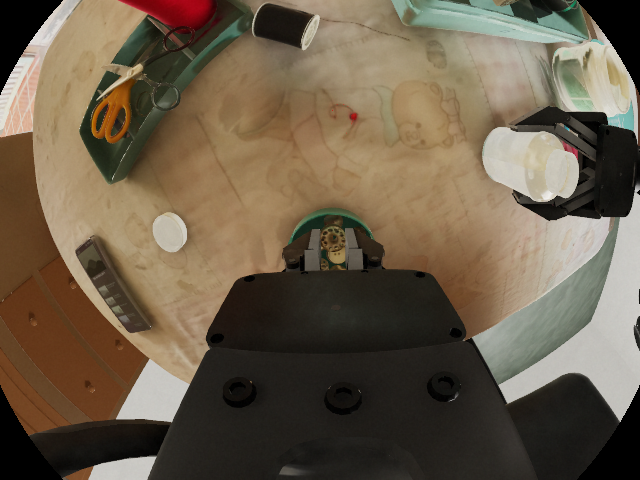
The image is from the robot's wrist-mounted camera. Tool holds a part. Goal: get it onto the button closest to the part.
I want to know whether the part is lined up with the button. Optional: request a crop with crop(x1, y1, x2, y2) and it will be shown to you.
crop(290, 190, 390, 290)
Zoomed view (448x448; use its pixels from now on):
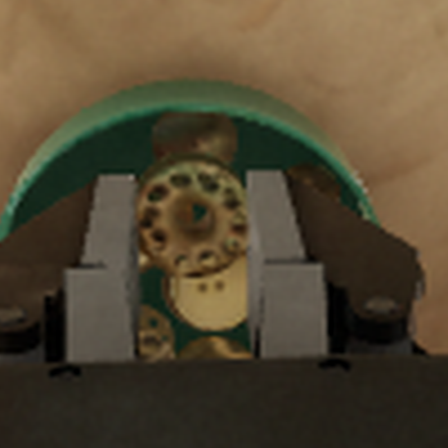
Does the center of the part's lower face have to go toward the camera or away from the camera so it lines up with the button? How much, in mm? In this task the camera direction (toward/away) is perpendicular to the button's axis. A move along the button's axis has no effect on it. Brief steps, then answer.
Leading end at (190, 206), button at (194, 143)
Gap along the axis ≈ 33.9 mm
Pushed straight on, it lands at (184, 141)
Its miss has a component of 3.3 px toward the camera
Scale that way ≈ 4.54 px/mm
Offset = 3.3 / 4.54 = 0.7 mm
So: 0.7 mm away
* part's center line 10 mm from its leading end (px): (190, 221)
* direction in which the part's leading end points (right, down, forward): [0.04, -0.26, 0.96]
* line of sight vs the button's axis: 20°
